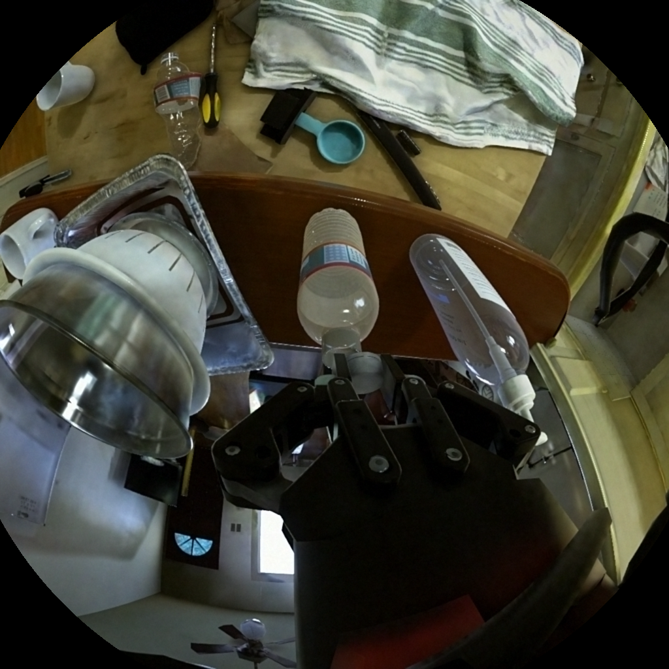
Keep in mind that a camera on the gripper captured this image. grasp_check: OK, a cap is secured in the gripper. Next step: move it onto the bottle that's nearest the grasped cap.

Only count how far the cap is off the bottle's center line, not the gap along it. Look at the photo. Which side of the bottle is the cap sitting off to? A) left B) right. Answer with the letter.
B

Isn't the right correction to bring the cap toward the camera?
Yes

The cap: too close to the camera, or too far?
Too far
